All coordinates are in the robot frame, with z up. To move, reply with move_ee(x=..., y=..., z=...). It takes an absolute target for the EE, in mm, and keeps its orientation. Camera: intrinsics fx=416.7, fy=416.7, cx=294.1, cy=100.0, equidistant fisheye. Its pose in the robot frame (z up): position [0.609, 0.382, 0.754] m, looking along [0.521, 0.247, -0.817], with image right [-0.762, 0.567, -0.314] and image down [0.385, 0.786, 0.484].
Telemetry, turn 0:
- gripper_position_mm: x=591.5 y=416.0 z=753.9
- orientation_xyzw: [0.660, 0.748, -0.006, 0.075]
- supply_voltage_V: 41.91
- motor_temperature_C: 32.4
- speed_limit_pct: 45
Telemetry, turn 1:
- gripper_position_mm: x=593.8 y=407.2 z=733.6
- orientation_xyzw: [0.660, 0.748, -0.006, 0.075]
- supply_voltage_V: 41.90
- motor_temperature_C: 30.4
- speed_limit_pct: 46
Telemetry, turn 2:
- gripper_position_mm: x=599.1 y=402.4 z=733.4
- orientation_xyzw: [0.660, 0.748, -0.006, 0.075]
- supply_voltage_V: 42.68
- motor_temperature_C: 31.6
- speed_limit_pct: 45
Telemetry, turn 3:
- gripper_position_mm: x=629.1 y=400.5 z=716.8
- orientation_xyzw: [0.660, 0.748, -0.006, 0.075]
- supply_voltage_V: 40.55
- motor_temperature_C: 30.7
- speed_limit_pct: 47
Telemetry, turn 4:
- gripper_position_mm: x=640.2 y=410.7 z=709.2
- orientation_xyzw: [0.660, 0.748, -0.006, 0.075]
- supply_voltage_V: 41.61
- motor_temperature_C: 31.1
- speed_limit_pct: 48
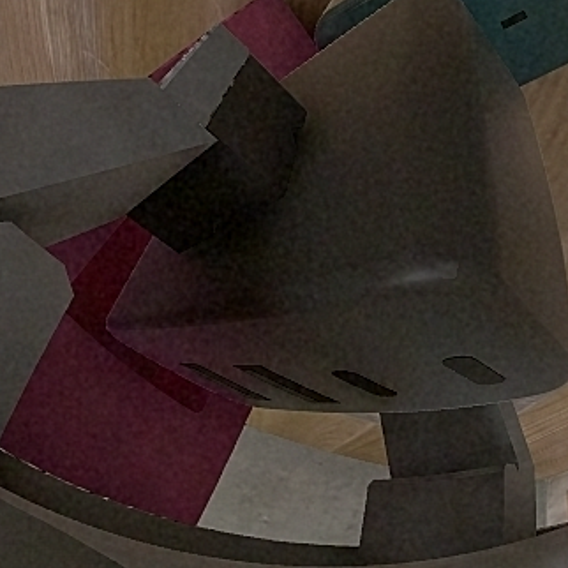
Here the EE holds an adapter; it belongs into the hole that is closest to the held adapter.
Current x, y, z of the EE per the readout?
x=640.2 y=410.7 z=709.2
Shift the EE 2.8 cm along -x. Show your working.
Now at x=640.2 y=410.7 z=709.2
Move by x=-28.0 y=0.0 z=0.0
x: 640.2 - 28.0 = 612.2
y: 410.7 + 0.0 = 410.7
z: 709.2 + 0.0 = 709.2
Answer: move_ee(x=612.2, y=410.7, z=709.2)
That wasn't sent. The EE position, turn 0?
x=591.5 y=416.0 z=753.9
